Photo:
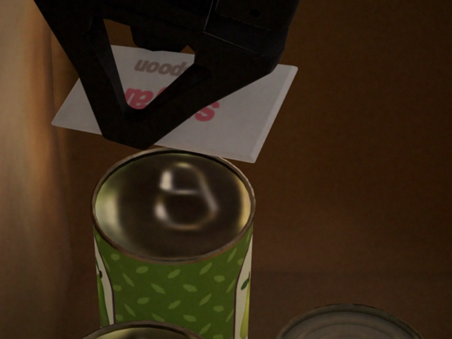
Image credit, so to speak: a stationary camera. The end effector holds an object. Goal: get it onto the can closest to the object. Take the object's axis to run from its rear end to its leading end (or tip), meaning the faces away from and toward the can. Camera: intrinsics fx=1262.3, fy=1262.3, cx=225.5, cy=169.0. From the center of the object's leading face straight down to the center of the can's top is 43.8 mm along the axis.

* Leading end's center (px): [173, 102]
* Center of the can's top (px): [173, 201]
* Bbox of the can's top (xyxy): [90, 146, 256, 261]
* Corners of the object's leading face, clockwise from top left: [102, 48], [303, 72], [255, 164], [46, 132]
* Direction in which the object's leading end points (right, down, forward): [0.23, 0.68, 0.69]
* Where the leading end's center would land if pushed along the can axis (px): [174, 200]
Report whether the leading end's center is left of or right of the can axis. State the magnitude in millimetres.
0.5 mm right
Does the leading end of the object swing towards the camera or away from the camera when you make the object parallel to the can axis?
Towards
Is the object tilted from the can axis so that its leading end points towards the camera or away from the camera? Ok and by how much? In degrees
2.4° away
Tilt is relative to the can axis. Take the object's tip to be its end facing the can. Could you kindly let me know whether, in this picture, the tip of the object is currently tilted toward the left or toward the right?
The tip is tilted toward the right.
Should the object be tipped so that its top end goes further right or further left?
right
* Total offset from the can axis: 0.5 mm
